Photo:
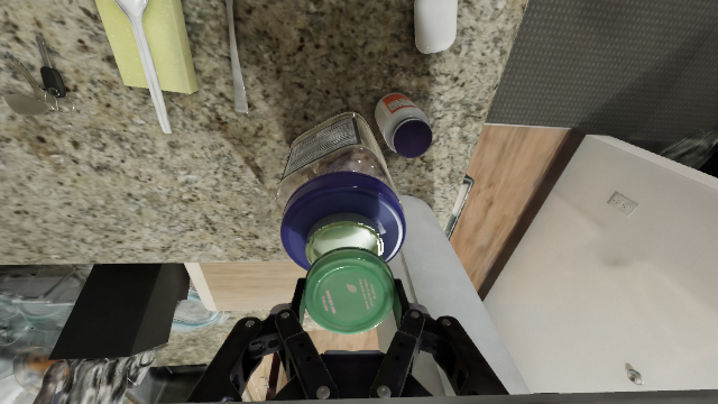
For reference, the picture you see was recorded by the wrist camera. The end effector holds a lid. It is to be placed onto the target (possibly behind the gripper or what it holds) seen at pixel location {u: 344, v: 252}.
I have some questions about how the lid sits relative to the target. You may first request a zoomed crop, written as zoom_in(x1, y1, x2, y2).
zoom_in(250, 190, 420, 360)
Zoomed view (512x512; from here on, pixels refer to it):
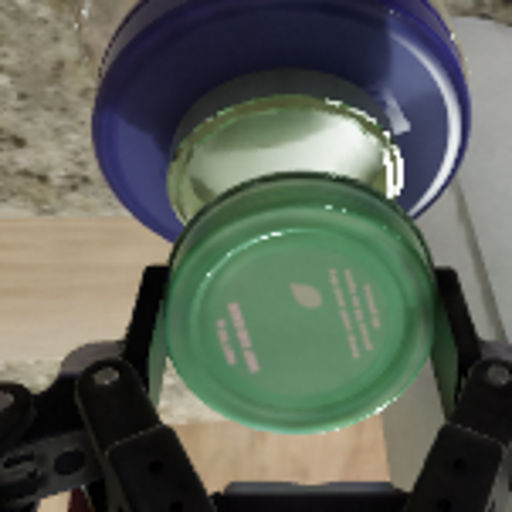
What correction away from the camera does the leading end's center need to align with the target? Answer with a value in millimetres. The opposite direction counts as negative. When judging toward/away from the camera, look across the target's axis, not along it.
-12.2
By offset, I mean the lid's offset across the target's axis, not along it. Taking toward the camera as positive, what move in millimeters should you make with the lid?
12.2 mm
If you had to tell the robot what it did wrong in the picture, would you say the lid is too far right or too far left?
I'd say it's too far right.
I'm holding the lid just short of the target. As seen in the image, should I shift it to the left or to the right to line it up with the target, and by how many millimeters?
To the left, 2.2 mm
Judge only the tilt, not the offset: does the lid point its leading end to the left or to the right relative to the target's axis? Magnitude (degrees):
right, 1.5°
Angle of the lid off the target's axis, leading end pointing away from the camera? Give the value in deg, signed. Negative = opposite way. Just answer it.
18.9
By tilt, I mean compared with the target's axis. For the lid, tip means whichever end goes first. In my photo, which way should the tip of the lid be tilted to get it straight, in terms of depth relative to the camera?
Toward the camera
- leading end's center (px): (300, 291)
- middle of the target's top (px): (286, 189)
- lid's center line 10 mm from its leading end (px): (301, 314)
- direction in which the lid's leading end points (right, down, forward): [-0.05, -0.28, 0.96]
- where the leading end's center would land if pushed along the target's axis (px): (295, 217)
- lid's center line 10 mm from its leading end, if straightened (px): (303, 323)
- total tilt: 18.9°
